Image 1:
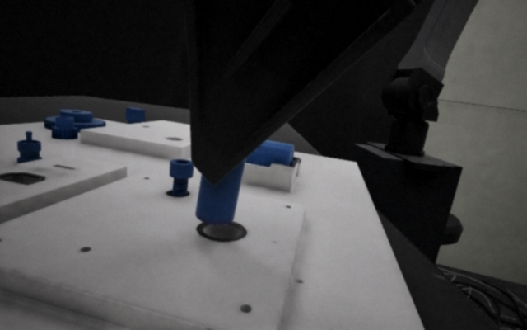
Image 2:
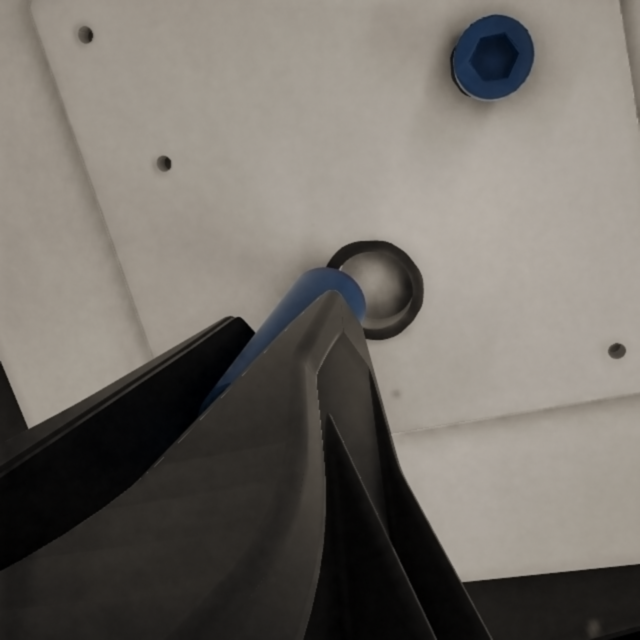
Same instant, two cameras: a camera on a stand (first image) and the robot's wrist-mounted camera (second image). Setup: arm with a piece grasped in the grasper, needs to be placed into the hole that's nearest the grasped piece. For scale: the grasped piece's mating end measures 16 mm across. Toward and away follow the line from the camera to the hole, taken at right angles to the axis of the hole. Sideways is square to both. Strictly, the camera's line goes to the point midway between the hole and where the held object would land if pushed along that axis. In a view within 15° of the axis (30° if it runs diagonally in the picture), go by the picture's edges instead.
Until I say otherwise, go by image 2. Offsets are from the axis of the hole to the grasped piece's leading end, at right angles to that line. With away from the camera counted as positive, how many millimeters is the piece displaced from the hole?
4.6 mm
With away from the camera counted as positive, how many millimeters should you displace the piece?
-4.6 mm
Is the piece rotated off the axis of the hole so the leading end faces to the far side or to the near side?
Near side
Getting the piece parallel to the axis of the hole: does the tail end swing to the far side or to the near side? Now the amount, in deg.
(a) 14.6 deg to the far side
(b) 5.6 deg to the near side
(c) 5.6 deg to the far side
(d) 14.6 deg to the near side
b
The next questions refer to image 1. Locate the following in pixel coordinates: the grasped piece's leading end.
(214, 216)
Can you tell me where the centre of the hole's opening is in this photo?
(222, 229)
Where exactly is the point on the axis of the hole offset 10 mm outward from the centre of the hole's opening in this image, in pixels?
(224, 208)
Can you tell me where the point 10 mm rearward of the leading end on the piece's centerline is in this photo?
(218, 194)
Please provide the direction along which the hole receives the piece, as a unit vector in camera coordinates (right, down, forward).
[-0.13, 0.97, 0.23]
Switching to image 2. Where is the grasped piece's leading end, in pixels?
(327, 304)
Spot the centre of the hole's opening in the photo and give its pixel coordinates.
(372, 291)
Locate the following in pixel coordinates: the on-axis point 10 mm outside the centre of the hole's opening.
(366, 303)
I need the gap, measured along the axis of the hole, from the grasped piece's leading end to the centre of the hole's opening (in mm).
9.2
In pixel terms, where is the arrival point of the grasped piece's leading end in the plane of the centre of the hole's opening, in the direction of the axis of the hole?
(335, 293)
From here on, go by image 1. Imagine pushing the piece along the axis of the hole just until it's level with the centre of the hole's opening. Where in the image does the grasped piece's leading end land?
(212, 236)
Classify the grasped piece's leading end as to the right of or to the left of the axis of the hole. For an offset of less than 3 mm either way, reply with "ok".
Left
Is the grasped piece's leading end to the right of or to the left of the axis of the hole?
Left
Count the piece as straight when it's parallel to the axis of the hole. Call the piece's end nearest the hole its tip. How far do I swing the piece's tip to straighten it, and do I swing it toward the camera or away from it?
4.5°, toward the camera
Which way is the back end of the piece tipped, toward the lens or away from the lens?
Toward the lens
